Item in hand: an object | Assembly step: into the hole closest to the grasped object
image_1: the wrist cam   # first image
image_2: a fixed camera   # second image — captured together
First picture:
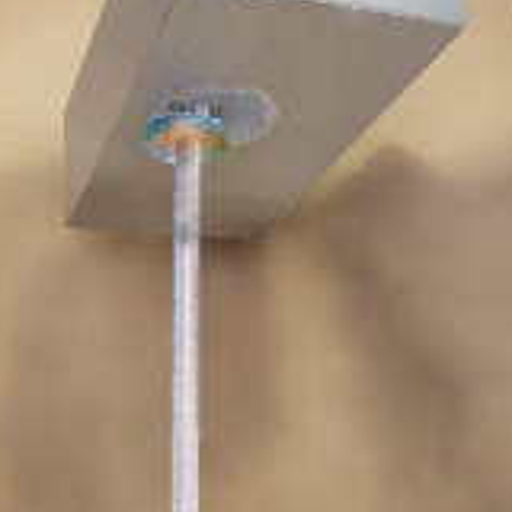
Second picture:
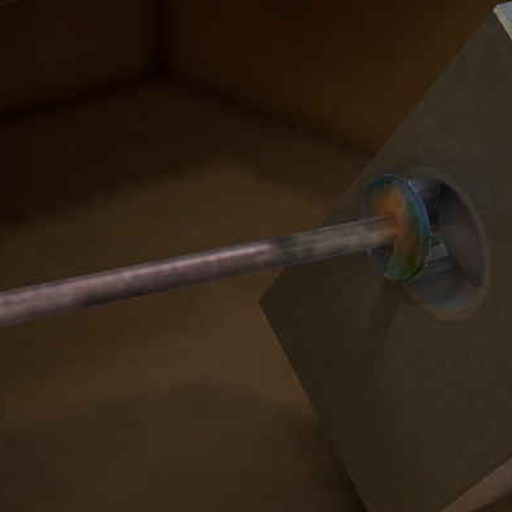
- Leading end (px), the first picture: [187, 135]
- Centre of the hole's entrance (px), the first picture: [213, 119]
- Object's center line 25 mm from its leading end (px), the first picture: [186, 242]
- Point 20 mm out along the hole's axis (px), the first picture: [223, 202]
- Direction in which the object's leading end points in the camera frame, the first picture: [-0.01, -0.88, 0.47]
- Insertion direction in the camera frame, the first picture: [-0.10, -0.89, 0.44]
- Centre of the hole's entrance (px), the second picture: [435, 244]
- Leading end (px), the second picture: [398, 227]
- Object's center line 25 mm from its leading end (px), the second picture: [277, 252]
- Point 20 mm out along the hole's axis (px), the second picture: [345, 273]
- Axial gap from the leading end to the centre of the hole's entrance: 0.3 cm
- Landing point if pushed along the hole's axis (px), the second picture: [414, 223]
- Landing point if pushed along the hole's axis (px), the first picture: [185, 122]
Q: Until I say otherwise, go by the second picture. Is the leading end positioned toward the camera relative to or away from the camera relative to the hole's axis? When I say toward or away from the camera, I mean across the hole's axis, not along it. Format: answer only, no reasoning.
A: Away
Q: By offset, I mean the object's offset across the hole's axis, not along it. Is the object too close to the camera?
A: No.
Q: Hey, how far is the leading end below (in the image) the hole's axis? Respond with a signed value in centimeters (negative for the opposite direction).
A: -0.5
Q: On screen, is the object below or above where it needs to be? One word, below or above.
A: above
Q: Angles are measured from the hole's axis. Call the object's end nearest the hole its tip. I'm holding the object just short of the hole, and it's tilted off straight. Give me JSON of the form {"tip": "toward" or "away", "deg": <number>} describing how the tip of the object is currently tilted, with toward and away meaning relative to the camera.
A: {"tip": "toward", "deg": 2}
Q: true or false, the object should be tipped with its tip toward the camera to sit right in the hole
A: false
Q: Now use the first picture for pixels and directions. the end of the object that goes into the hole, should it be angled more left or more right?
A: left
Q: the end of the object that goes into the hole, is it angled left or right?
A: right
